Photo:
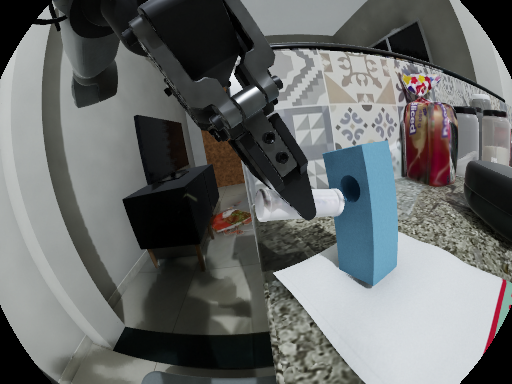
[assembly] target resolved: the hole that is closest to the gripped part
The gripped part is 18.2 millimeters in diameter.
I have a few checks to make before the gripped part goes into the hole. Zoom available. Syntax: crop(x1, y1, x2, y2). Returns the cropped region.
crop(240, 120, 400, 280)
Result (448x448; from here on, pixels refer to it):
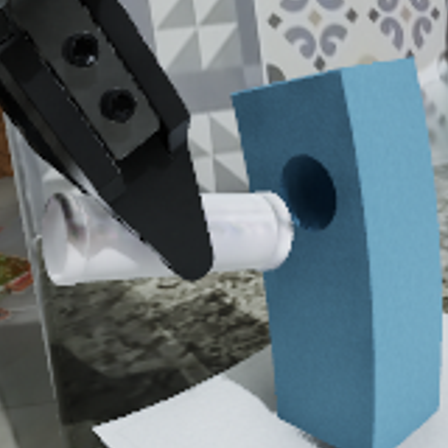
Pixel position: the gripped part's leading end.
[268, 231]
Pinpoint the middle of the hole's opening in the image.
[307, 193]
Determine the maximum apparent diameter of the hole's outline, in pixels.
79
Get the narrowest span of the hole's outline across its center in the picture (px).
54
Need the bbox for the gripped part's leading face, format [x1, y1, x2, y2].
[245, 192, 293, 269]
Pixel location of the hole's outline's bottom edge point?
[320, 231]
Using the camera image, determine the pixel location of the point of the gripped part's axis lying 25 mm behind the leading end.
[179, 234]
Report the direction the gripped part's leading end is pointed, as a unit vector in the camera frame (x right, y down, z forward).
[0.96, -0.01, 0.28]
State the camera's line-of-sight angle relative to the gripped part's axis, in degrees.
50
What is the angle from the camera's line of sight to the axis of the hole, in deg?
45
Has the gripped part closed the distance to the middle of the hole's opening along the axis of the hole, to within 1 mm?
no
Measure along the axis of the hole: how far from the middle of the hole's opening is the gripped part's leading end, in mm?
13.0 mm
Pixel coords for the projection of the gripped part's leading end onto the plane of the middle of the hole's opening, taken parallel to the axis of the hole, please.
[305, 216]
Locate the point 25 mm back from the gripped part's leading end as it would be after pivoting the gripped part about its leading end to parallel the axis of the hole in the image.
[183, 262]
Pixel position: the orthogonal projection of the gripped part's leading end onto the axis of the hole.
[270, 206]
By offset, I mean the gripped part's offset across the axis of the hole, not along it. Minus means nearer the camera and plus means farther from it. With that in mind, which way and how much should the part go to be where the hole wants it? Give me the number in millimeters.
-3.5 mm
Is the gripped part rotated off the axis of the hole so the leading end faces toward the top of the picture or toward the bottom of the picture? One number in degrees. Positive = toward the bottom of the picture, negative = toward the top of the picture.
14
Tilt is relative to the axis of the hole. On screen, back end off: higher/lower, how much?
Higher, 14°
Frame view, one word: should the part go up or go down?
up
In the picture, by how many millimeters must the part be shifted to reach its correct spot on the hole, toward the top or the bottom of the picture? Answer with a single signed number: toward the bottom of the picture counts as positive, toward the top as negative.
-5.2 mm
